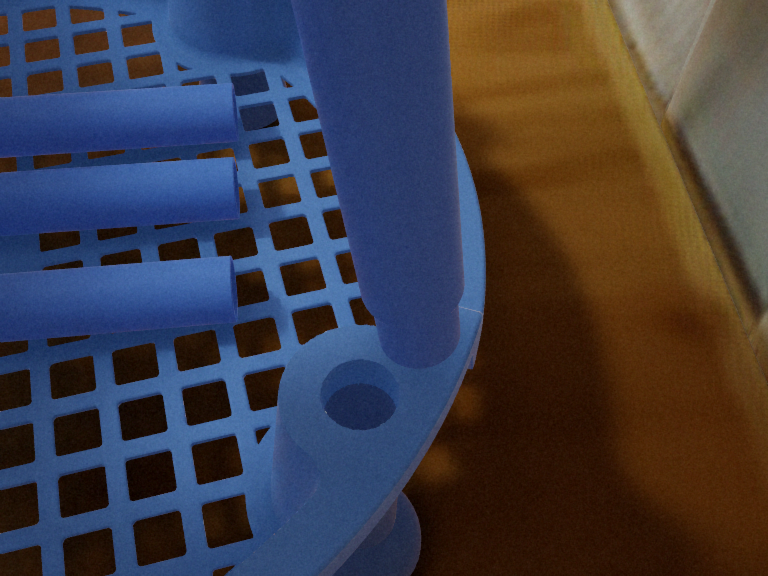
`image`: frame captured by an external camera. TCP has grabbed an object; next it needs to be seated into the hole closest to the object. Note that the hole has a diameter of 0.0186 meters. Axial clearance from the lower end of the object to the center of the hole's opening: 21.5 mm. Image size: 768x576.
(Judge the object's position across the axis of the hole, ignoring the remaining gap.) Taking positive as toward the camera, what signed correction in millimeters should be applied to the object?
+4.0 mm

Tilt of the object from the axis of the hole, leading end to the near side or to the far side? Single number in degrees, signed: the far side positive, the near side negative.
1.3

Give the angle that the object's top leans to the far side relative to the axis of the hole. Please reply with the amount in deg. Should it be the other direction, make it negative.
-1.3

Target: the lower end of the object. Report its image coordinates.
x=419, y=335

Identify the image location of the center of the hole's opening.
x=360, y=393

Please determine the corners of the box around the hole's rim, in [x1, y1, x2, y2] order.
[320, 359, 399, 429]

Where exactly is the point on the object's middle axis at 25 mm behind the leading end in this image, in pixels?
x=410, y=270

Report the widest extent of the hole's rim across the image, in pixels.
79

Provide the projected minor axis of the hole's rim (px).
70

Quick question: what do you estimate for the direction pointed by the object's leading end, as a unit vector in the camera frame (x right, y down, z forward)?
[0.11, 0.55, 0.83]

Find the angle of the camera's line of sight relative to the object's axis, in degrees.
30.8

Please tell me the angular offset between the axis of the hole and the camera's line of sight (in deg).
27.9

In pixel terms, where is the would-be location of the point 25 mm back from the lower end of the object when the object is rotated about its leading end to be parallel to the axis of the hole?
x=426, y=268

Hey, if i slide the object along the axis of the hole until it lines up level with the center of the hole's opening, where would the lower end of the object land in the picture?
x=414, y=382
